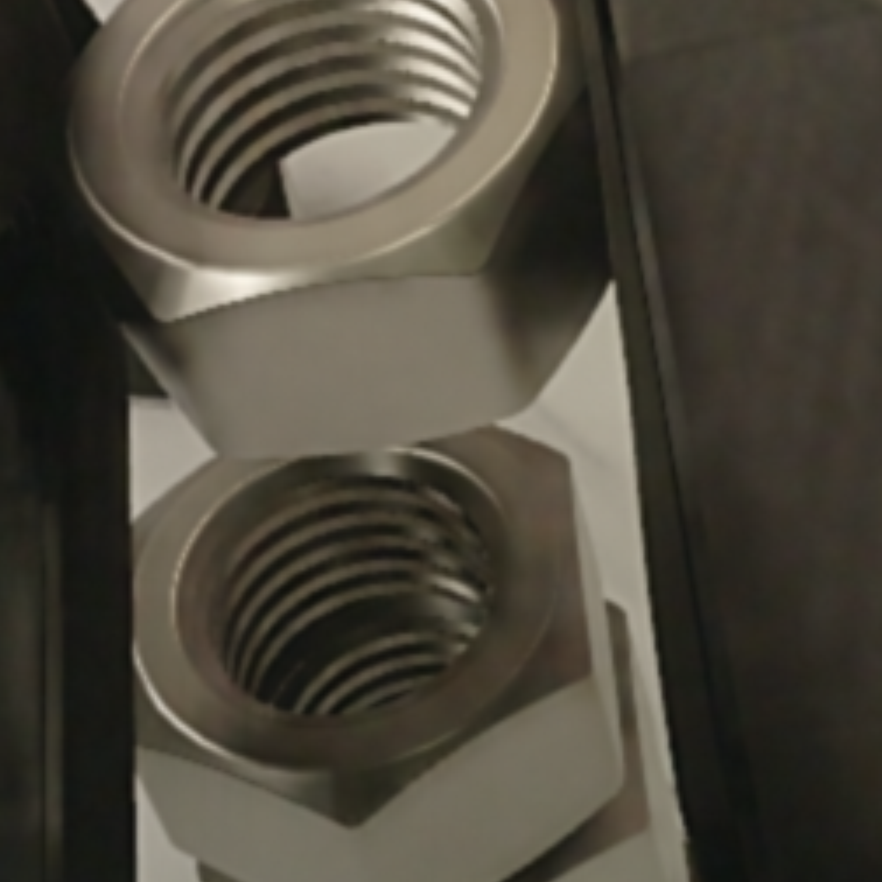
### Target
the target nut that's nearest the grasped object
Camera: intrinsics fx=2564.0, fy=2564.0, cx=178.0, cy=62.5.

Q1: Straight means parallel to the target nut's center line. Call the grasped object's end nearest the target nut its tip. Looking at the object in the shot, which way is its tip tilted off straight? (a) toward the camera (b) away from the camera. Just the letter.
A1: b
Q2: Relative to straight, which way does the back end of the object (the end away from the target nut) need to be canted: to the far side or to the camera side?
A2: Far side
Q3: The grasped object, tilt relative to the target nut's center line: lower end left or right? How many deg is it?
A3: right, 1°
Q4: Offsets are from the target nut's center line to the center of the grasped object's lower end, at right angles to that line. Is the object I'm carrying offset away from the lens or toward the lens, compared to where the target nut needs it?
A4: It's offset away from the lens.
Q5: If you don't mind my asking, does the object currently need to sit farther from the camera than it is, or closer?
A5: closer
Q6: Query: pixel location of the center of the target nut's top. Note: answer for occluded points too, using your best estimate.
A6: [337, 572]
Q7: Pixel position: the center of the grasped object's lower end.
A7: [371, 252]
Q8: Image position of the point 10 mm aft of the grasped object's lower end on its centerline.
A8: [320, 107]
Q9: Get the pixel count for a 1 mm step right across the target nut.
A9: 20.2
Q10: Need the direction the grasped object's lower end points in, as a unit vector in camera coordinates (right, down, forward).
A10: [0.28, 0.69, 0.67]
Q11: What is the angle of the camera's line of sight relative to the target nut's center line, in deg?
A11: 41°
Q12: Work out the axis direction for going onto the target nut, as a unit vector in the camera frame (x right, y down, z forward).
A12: [0.27, 0.74, 0.61]
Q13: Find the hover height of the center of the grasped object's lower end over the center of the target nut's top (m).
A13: 0.0163 m
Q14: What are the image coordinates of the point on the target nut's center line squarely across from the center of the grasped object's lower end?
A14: [253, 350]
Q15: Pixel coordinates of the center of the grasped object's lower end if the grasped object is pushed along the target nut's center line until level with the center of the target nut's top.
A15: [445, 477]
